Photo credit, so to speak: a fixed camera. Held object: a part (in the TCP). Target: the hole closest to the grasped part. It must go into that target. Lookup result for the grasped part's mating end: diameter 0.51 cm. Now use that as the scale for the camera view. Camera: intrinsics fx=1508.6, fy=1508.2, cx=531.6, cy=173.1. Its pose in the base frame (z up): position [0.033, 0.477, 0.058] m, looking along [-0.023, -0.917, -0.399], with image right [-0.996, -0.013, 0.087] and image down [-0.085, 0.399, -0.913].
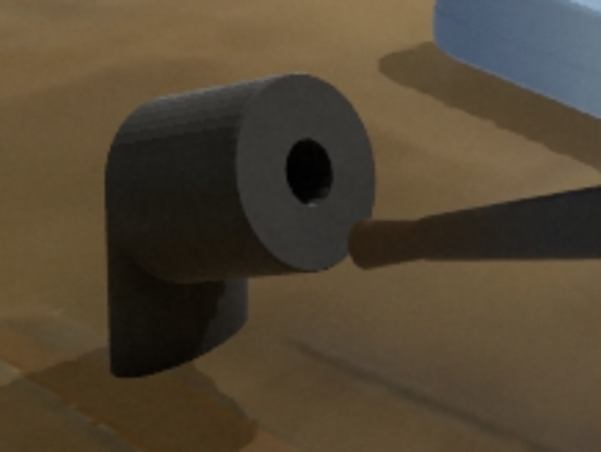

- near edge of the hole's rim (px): [285, 174]
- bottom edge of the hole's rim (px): [313, 205]
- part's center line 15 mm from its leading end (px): [483, 234]
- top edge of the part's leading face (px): [362, 219]
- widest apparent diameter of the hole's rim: 68 px
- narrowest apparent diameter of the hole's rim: 47 px
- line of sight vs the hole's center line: 46.0 degrees
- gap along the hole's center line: 6 mm
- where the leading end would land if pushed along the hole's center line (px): [319, 248]
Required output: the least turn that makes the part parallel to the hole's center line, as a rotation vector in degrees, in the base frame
[0, 0, -1]
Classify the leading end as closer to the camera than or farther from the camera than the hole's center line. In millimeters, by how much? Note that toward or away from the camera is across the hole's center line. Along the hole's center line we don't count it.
0 mm
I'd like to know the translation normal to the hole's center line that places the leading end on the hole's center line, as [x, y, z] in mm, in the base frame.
[1.7, -3.1, 7.2]
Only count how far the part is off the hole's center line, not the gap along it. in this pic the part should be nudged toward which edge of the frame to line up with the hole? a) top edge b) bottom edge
a
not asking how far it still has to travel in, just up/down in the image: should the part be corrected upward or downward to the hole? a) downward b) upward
b
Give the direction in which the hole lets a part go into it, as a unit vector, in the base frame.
[0.78, -0.49, -0.39]
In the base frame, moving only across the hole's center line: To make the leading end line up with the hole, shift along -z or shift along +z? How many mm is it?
7 mm +z
